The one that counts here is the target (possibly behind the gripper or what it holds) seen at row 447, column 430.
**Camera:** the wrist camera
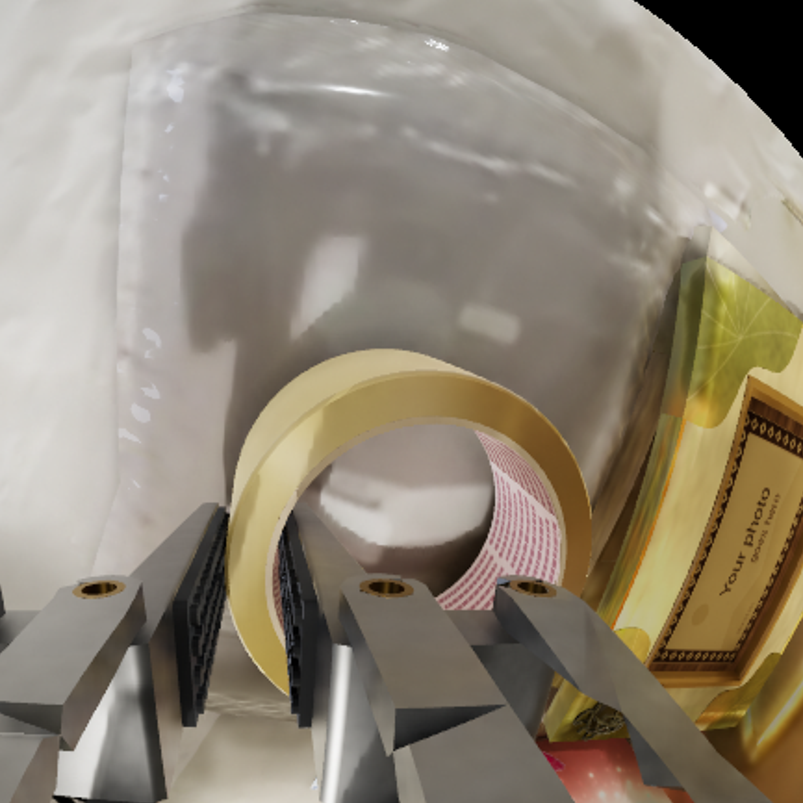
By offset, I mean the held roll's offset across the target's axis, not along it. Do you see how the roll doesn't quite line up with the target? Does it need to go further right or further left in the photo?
It needs to go further right.
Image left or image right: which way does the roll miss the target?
Image left
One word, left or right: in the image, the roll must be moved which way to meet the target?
right
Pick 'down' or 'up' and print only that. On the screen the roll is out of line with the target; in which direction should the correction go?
up
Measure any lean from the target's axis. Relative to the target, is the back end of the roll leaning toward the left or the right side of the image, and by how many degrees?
Toward the left side, 3 degrees
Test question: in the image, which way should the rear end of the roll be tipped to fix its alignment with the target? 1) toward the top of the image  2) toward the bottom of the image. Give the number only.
2
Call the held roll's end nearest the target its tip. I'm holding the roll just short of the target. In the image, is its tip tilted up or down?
Down
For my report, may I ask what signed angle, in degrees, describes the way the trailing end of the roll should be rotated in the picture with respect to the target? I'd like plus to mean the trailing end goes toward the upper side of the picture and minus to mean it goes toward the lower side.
-3°
